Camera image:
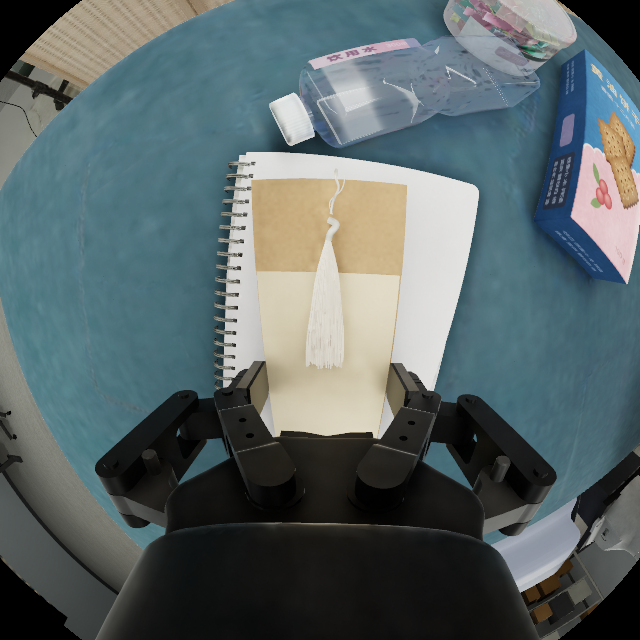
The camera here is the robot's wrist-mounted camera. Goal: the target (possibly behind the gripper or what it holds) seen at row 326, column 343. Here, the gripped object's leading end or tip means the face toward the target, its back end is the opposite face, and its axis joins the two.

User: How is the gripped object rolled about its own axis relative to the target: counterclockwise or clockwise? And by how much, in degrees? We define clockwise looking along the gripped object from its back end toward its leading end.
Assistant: 8° counterclockwise

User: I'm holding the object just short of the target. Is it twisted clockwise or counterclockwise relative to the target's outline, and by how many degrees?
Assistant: Counterclockwise, 8 degrees.

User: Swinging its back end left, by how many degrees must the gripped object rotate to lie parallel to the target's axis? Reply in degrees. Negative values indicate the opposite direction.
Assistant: -1

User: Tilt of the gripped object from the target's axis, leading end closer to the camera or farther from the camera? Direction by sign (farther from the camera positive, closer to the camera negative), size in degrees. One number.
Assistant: -11

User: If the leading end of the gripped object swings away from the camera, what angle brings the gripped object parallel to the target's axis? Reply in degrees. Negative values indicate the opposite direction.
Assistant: 11

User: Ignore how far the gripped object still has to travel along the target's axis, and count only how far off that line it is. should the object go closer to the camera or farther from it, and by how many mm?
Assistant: closer to the camera, 22.3 mm

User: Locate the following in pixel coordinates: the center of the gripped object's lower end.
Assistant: (327, 376)

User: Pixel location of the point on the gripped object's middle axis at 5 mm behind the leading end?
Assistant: (327, 381)

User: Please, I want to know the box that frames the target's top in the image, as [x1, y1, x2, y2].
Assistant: [223, 146, 478, 464]

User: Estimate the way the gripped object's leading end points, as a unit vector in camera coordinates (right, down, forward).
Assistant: [0.04, -0.41, 0.91]

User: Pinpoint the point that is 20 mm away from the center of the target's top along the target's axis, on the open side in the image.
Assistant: (345, 335)

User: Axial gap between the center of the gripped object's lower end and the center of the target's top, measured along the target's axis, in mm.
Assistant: Hard to tell from nearly end-on: roughly 21 to 40 mm. A side view would help.

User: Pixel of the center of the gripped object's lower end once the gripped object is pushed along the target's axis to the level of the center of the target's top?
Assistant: (328, 360)
